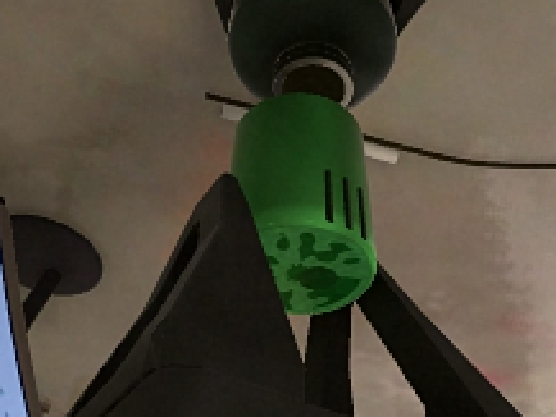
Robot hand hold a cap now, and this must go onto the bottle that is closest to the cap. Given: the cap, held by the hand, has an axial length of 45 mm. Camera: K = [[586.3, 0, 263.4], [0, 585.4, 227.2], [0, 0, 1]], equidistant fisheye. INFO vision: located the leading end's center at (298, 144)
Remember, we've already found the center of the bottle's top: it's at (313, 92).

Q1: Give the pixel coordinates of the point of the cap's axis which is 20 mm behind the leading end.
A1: (298, 195)
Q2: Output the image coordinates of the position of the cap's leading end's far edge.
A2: (298, 190)
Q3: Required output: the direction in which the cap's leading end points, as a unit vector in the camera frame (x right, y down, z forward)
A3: [0.05, -0.76, 0.65]
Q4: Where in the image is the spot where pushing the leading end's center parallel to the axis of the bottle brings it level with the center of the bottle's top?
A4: (299, 87)
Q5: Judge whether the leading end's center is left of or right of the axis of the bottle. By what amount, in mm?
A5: 4.5 mm left
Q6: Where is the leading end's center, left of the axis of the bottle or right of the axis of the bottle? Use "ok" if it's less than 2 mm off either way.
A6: Left
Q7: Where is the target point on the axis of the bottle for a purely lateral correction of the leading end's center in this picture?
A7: (314, 149)
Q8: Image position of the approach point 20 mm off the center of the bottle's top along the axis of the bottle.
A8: (313, 132)
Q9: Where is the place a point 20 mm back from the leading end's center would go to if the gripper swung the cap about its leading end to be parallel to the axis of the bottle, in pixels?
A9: (297, 195)
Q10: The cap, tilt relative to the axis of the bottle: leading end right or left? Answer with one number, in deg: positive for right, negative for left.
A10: 0
